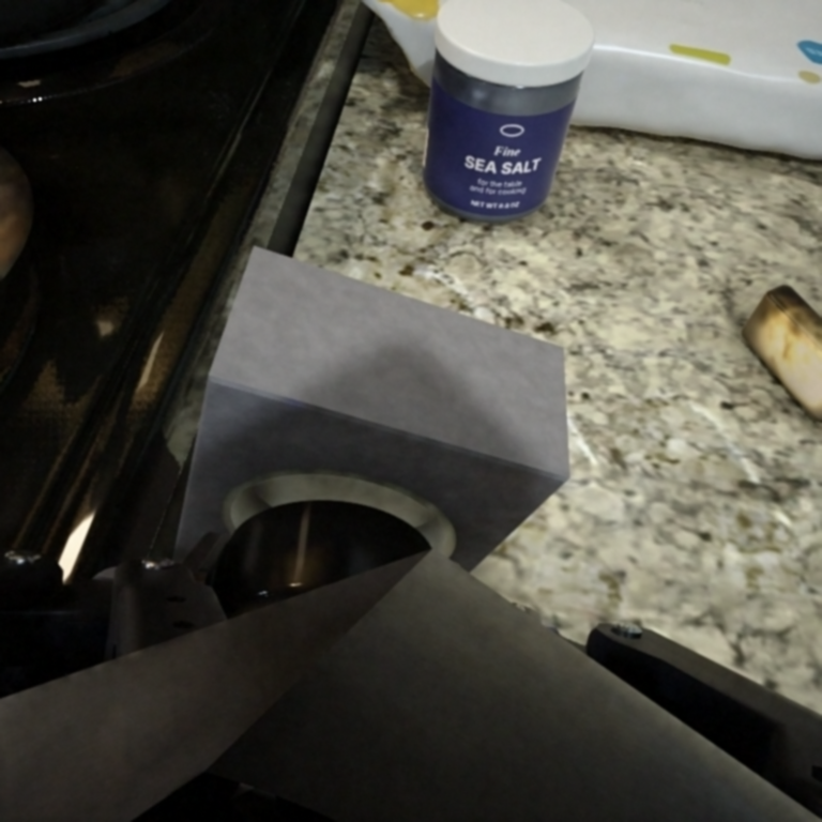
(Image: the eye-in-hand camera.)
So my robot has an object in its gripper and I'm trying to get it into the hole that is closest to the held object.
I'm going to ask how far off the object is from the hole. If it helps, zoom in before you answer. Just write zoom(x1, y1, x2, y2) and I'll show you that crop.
zoom(170, 340, 530, 700)
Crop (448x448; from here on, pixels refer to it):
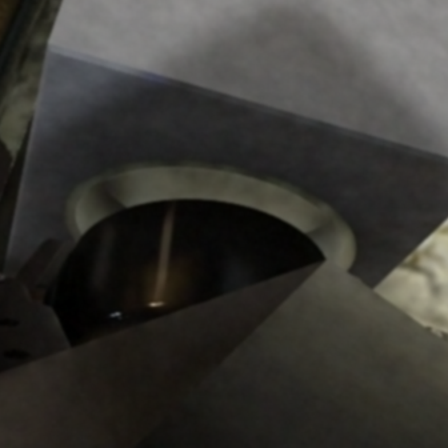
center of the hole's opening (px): (209, 238)
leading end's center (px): (202, 276)
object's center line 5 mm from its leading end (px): (199, 301)
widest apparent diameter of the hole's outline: 271 px
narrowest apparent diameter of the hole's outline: 122 px
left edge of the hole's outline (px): (75, 217)
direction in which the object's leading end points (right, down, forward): [0.01, -0.70, 0.71]
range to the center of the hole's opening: 16.9 cm
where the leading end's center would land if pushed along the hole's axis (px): (210, 231)

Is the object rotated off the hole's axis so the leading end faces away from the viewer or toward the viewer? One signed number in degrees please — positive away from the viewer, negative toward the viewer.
9

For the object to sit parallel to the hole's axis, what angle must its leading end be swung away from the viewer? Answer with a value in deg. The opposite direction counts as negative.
-9

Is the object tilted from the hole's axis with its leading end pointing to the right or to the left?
left

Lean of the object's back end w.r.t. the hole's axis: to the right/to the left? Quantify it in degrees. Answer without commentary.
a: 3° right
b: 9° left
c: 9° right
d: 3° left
a

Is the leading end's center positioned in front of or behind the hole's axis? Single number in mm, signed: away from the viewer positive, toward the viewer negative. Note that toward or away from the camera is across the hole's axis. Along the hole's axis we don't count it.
-3.0

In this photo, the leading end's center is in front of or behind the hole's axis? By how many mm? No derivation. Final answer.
in front, 3.0 mm
